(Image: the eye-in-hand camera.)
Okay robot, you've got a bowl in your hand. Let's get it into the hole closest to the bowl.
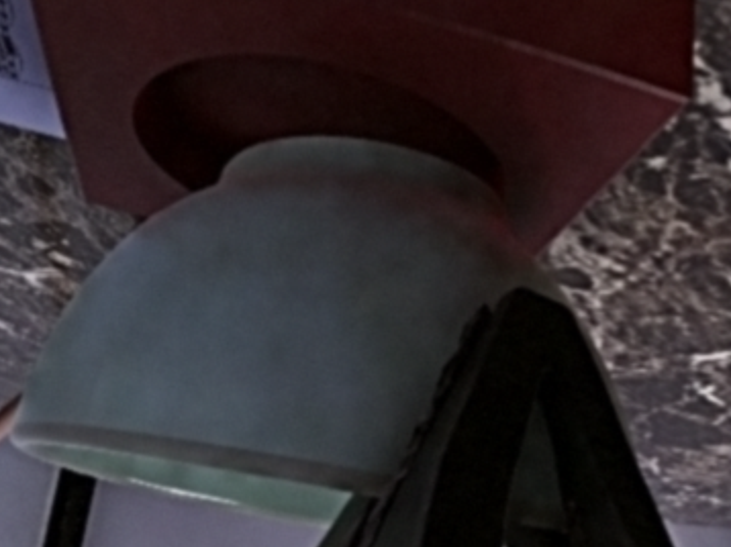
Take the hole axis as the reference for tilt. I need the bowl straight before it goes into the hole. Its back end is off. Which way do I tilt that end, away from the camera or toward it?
Toward the camera.
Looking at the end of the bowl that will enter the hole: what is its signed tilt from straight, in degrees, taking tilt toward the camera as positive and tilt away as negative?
3°
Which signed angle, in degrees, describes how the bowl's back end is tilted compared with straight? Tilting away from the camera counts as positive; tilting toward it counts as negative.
+3°
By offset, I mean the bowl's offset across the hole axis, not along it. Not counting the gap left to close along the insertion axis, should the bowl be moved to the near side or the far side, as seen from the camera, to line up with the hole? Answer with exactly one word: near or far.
near
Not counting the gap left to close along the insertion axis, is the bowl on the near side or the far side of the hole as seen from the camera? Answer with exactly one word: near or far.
far
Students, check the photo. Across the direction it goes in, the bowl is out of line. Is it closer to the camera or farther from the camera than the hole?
Farther
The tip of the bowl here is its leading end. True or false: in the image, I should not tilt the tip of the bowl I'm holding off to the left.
True
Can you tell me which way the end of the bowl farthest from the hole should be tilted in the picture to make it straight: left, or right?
Left
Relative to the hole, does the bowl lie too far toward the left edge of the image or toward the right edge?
It lies too far toward the right edge.
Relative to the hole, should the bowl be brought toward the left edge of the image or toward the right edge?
It should be brought toward the left edge.
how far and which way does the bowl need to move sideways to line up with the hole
11.0 mm left
